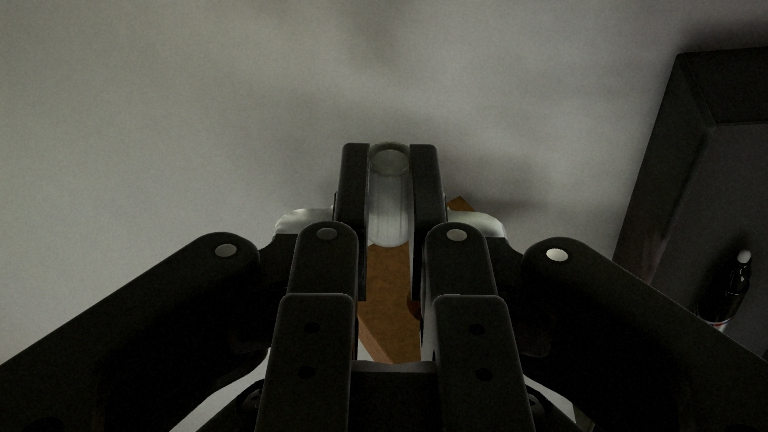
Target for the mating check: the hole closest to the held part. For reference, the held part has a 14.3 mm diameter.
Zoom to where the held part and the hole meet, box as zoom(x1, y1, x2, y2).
zoom(260, 122, 570, 432)
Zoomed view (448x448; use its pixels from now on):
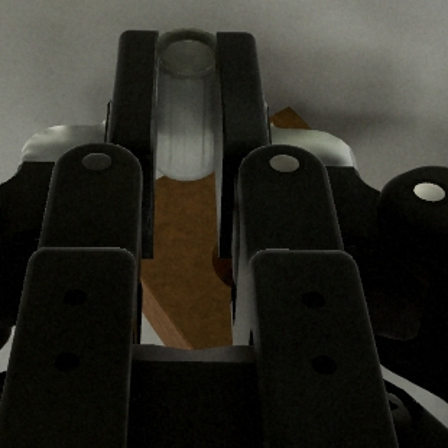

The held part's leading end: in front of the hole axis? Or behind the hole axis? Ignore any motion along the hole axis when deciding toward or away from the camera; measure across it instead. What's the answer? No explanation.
in front

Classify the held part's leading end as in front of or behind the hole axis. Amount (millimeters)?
in front, 3.5 mm

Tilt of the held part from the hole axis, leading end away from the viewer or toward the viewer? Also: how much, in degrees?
0°

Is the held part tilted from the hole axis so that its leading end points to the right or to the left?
left

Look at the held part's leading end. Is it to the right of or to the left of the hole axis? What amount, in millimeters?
left, 11.5 mm

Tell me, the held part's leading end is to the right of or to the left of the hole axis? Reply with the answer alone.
left

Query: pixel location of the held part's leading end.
(186, 153)

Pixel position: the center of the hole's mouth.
(253, 256)

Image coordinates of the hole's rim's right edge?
(294, 251)

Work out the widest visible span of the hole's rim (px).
83 px

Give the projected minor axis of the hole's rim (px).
70 px

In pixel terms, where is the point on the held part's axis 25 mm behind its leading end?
(187, 63)

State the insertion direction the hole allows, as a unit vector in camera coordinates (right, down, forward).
[0.11, 0.64, 0.76]

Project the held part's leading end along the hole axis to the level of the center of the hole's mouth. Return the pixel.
(205, 275)

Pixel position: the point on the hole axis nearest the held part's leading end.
(241, 132)
